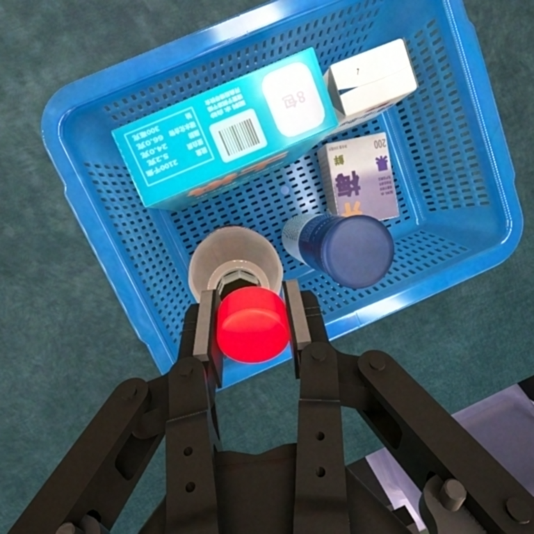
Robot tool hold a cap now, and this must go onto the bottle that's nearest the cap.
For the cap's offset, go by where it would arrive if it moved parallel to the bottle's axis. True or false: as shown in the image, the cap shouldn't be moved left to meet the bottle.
False
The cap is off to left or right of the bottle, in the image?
Right
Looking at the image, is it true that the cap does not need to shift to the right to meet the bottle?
Yes
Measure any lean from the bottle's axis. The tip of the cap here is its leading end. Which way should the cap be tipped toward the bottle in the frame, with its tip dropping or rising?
dropping
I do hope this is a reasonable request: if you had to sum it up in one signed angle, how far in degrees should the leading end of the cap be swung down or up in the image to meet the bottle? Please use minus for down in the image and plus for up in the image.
-25.1°
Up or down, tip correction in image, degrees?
Down 25.1°
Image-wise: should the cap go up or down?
Up
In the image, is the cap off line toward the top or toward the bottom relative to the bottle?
Toward the bottom
